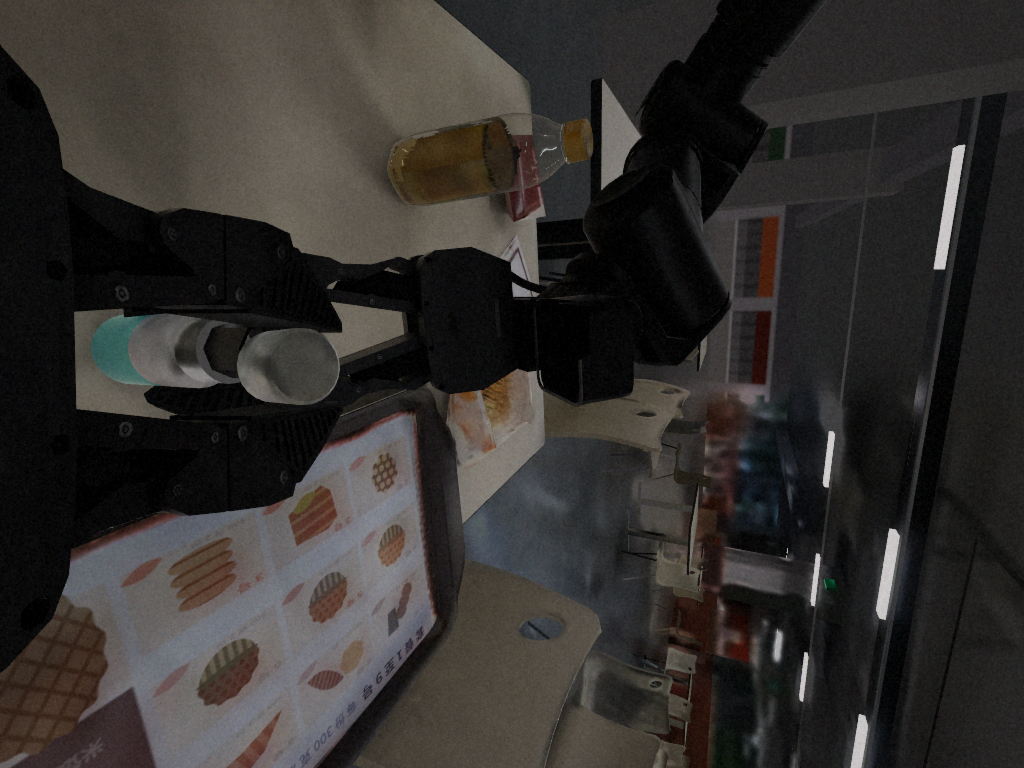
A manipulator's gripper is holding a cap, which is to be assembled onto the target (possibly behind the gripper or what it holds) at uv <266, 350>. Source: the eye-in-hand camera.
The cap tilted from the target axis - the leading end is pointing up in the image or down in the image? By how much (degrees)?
Down, 1 degree
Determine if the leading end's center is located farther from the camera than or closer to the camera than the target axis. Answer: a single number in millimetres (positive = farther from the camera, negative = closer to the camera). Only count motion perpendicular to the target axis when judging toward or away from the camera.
0.1
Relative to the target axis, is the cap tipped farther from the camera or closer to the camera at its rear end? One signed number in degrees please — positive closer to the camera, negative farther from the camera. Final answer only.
13
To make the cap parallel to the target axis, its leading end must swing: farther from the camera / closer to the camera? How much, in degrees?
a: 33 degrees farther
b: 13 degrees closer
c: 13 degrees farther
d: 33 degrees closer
b
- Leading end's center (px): x=275, y=366
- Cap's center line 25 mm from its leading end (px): x=305, y=366
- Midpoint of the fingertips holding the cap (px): x=311, y=366
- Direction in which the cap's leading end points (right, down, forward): [-0.78, -0.02, 0.62]
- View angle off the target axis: 37 degrees
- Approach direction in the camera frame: [-0.91, -0.03, 0.42]
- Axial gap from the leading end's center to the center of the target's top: 5.2 mm
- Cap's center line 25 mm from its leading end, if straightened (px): x=318, y=368
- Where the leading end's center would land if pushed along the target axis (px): x=267, y=366
